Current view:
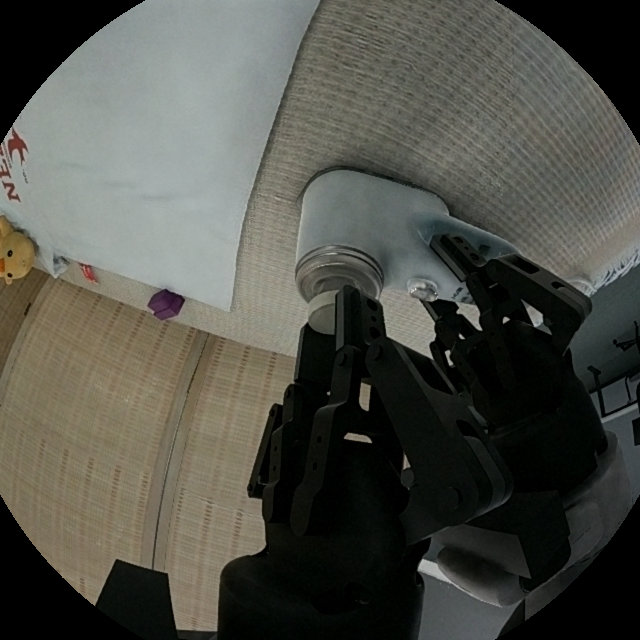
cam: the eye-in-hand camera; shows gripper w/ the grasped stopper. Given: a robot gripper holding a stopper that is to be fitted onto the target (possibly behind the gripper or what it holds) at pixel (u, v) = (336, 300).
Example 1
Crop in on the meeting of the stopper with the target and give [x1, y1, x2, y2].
[290, 260, 390, 360]
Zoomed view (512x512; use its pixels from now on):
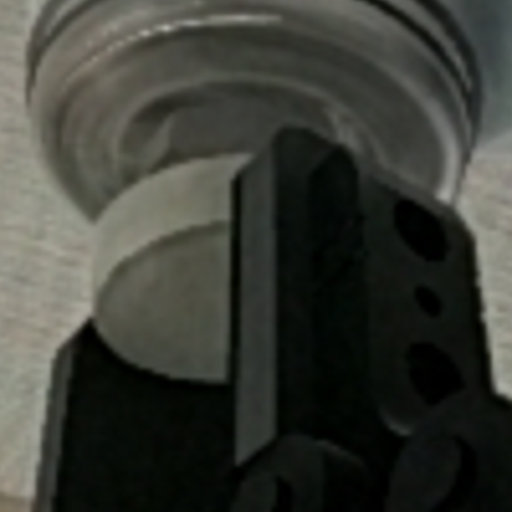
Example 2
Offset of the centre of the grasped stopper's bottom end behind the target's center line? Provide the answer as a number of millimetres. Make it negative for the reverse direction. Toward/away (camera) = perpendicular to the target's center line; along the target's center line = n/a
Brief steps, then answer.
Leading end at (227, 247), target at (239, 208)
Gap along the axis ≈ 7.6 mm
Pushed straight on, it lands at (234, 192)
Its miss has a component of 14.8 px toward the viewer
Scale that way ≈ 5.34 px/mm
Offset = 14.8 / 5.34 = 2.8 mm
Answer: -2.8
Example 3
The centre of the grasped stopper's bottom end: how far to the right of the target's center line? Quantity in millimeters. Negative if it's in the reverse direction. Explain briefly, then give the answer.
Leading end at (227, 247), target at (239, 208)
Gap along the axis ≈ 7.6 mm
Pushed straight on, it lands at (234, 192)
Its miss has a component of 6.7 px to the left
Scale that way ≈ 8.79 px/mm
Offset = 6.7 / 8.79 = 0.8 mm
Answer: -0.8
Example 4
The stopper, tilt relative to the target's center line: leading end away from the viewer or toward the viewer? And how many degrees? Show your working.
If it were straight, the stopper would be seen about 55° from end-on
It's seen about 53° from end-on
Its back end leans 55 - 53 = 2° toward the viewer, so its leading end points away from the viewer
Answer: Away, 2°
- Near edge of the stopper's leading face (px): (237, 155)
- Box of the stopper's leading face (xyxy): [90, 155, 363, 324]
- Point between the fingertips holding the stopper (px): (237, 320)
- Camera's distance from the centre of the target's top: 14.8 cm
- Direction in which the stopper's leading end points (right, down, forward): [-0.06, -0.82, 0.57]
